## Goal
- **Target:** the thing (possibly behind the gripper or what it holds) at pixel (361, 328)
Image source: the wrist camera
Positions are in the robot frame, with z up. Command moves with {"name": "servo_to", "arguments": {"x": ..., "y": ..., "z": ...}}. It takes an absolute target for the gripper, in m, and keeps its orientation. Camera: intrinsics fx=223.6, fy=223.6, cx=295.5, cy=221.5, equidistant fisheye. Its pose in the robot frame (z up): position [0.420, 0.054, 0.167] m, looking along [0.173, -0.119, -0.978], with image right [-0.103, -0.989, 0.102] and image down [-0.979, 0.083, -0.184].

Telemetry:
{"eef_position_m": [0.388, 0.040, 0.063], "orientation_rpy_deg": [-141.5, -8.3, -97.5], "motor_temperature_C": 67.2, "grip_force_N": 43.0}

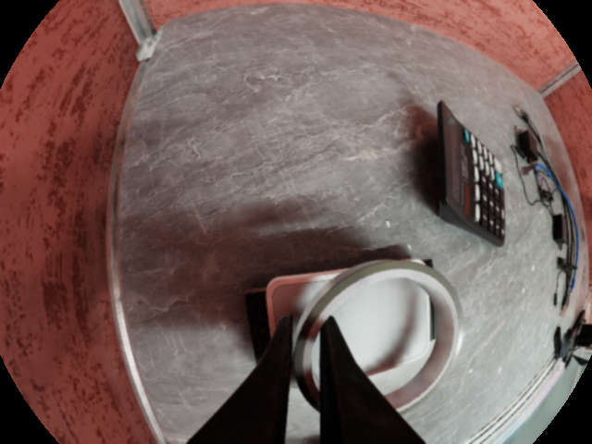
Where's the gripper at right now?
[0.388, 0.040, 0.063]

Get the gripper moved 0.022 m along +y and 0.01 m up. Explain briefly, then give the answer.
Now at [0.388, 0.040, 0.063]
Move by [0.000, 0.022, 0.010]
x: 0.388 + 0.000 = 0.388
y: 0.040 + 0.022 = 0.062
z: 0.063 + 0.010 = 0.073
Answer: {"name": "servo_to", "arguments": {"x": 0.388, "y": 0.062, "z": 0.073}}

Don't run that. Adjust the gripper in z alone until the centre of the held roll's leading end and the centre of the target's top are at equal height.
{"name": "servo_to", "arguments": {"x": 0.388, "y": 0.040, "z": 0.050}}
